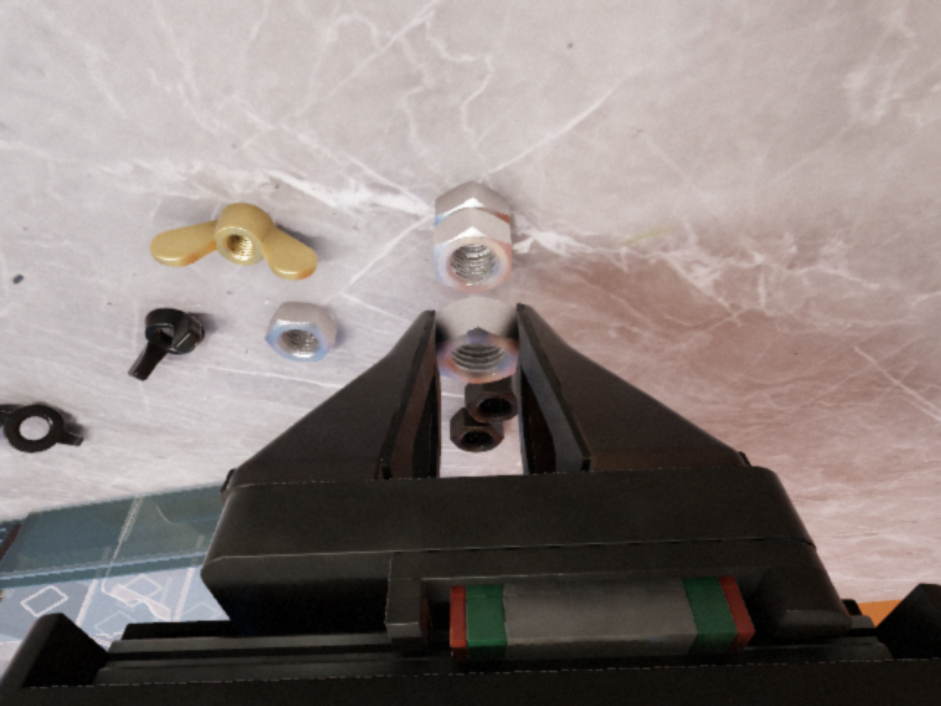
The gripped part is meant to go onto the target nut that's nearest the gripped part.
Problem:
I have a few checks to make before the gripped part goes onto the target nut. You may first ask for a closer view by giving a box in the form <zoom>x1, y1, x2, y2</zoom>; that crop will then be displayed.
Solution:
<zoom>420, 150, 650, 380</zoom>
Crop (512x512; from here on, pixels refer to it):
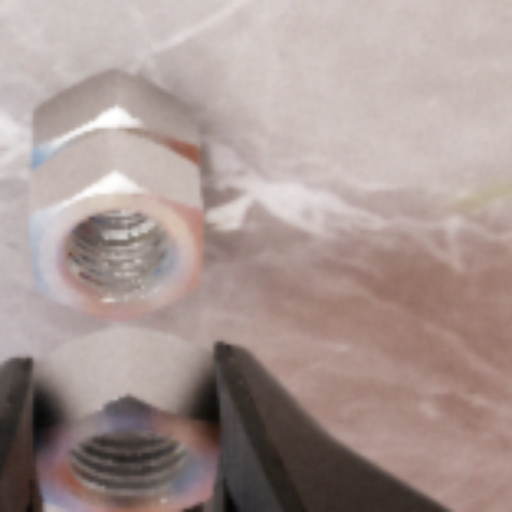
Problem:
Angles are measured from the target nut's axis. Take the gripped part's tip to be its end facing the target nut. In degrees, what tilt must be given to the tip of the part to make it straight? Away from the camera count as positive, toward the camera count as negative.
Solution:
+7°
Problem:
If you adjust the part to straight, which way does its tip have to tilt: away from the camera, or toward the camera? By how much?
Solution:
Away from the camera, 7 degrees
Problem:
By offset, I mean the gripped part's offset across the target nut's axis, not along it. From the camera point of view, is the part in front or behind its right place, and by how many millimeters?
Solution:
In front, 3 mm
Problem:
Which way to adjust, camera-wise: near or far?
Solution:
Far.
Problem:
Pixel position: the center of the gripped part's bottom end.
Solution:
[125, 388]
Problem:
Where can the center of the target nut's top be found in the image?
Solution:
[117, 257]
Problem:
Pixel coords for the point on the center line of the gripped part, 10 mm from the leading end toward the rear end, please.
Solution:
[128, 457]
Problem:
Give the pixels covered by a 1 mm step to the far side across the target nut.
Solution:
5.7
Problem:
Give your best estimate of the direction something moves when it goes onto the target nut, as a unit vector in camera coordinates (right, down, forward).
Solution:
[-0.02, -0.76, 0.65]
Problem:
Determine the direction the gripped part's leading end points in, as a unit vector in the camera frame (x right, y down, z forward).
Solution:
[-0.02, -0.83, 0.55]
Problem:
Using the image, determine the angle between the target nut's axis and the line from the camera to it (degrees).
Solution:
40°
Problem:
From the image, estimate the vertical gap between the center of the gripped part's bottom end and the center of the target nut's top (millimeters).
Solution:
27 mm
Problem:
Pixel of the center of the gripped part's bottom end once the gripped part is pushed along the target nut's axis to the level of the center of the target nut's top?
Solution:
[121, 242]
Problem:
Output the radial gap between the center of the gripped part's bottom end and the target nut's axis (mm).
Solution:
3 mm
